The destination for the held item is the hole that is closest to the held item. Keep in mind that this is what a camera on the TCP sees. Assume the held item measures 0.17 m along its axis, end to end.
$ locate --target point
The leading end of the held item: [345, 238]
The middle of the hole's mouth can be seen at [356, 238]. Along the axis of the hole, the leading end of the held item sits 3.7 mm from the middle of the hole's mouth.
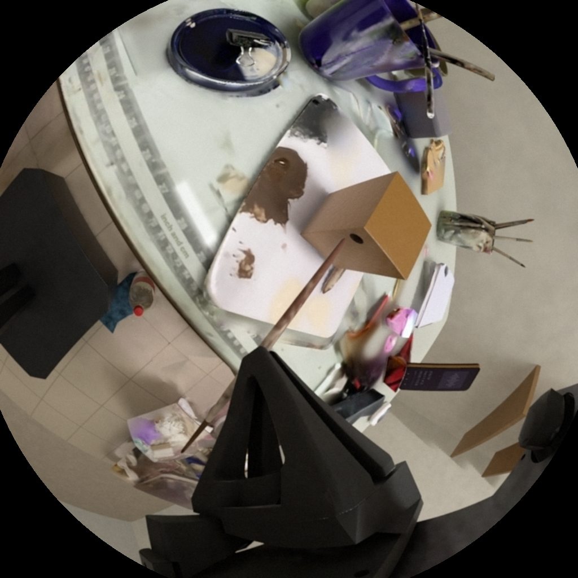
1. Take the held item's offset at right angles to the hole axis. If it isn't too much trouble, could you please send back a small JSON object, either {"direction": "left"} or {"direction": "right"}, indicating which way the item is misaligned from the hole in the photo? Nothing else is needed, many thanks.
{"direction": "left"}

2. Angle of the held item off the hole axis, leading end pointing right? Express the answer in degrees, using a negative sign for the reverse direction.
+2

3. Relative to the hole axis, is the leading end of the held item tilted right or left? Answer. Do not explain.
right

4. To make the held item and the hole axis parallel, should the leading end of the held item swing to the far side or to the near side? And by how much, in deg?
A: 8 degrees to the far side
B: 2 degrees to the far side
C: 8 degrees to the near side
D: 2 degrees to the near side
B

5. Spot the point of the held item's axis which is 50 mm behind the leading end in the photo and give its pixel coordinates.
[287, 317]

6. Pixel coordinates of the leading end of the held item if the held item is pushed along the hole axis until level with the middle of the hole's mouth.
[348, 233]

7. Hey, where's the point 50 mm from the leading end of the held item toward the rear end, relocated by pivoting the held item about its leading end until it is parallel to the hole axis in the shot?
[290, 320]
